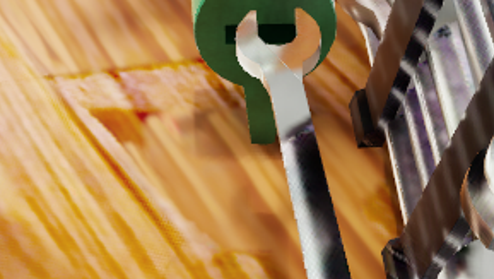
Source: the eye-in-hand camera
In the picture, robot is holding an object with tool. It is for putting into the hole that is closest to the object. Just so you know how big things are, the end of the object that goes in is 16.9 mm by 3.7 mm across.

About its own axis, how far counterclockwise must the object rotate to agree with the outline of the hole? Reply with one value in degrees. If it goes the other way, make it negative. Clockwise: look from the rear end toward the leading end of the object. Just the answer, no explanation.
-3

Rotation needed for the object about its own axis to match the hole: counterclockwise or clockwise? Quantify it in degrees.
Clockwise, 3°

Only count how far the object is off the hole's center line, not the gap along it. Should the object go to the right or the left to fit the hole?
It should go to the left.

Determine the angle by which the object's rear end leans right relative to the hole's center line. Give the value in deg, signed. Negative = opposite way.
3

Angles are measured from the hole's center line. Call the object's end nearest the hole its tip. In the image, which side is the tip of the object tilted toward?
Left

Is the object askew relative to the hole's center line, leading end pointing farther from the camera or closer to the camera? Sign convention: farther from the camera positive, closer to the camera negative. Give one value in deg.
-1

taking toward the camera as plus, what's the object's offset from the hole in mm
+10.9 mm

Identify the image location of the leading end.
(273, 15)

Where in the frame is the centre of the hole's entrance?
(266, 33)

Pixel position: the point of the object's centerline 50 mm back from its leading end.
(314, 215)

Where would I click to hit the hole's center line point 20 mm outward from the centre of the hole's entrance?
(274, 100)

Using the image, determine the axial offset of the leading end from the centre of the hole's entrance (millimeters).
8.1 mm
